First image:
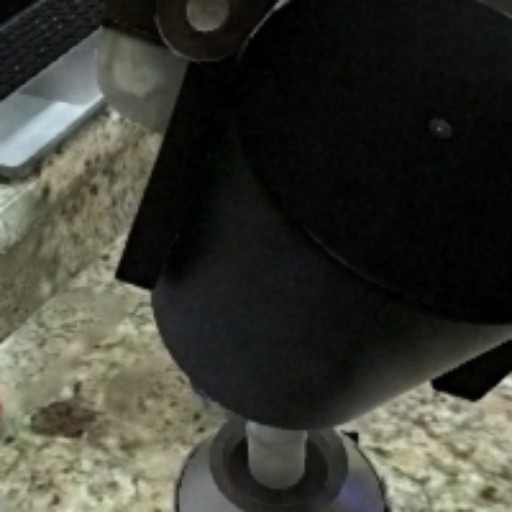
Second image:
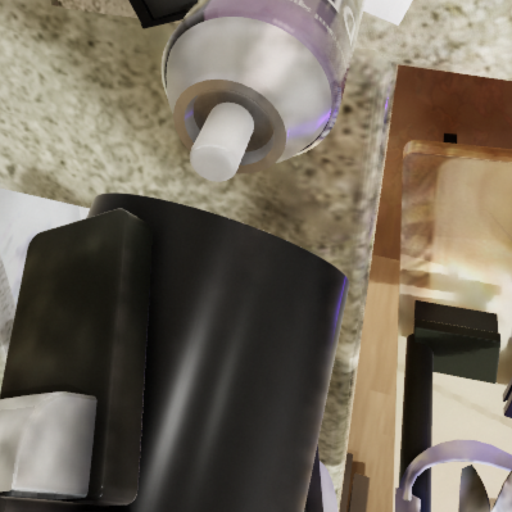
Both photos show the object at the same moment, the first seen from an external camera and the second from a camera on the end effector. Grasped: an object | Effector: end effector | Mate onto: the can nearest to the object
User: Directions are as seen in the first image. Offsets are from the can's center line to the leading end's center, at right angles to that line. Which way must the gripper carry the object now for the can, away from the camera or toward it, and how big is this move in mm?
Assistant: Toward the camera, 10.6 mm.
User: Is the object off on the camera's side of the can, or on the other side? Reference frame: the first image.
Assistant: the other side
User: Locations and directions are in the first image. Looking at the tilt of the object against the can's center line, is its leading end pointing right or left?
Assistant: Left
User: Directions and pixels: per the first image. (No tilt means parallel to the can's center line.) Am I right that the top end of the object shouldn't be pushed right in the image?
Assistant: Yes
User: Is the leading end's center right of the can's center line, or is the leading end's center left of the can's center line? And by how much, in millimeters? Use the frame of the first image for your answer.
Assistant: Right, 1.4 mm
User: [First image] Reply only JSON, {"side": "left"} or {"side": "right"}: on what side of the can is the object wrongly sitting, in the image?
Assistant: {"side": "right"}
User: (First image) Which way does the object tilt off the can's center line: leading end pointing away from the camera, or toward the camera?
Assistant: Away
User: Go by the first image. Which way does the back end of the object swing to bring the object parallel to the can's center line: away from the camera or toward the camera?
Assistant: Away
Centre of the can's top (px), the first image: [276, 422]
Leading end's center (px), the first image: [282, 298]
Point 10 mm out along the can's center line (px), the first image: [275, 393]
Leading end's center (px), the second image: [218, 243]
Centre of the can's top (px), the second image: [211, 164]
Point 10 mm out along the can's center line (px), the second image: [197, 194]
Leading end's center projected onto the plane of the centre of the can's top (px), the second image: [251, 158]
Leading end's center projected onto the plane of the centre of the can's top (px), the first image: [282, 382]
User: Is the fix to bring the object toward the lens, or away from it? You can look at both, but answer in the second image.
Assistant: Away from the lens, 7.2 mm.
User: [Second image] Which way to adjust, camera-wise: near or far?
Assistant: Far.
